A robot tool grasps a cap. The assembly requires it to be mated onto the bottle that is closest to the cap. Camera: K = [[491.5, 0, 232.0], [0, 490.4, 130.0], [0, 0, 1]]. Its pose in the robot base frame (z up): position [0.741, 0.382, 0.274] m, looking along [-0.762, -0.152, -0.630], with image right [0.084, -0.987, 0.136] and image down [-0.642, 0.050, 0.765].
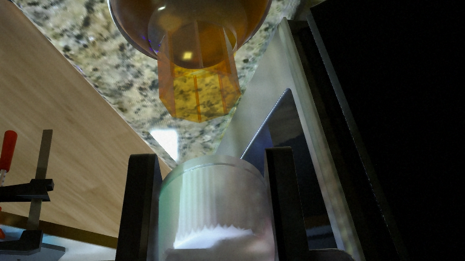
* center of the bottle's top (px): (200, 96)
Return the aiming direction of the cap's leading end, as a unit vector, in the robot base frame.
[-0.17, -0.04, -0.98]
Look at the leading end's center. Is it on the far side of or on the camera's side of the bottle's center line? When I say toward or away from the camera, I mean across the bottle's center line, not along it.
far side
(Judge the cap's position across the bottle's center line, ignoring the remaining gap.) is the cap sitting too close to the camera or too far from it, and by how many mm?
too far from the camera, 5.8 mm
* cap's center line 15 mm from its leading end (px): (217, 236)
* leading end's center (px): (212, 193)
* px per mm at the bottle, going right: 3.2
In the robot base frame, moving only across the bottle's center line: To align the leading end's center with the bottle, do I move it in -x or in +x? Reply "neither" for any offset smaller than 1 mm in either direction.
+x
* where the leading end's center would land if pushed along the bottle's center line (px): (201, 108)
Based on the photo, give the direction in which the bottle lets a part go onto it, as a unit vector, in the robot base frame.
[0.00, 0.00, -1.00]
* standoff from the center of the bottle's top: 32.7 mm
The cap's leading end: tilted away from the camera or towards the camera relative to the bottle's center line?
away
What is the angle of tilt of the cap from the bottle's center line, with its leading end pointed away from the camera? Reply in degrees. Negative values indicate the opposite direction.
10
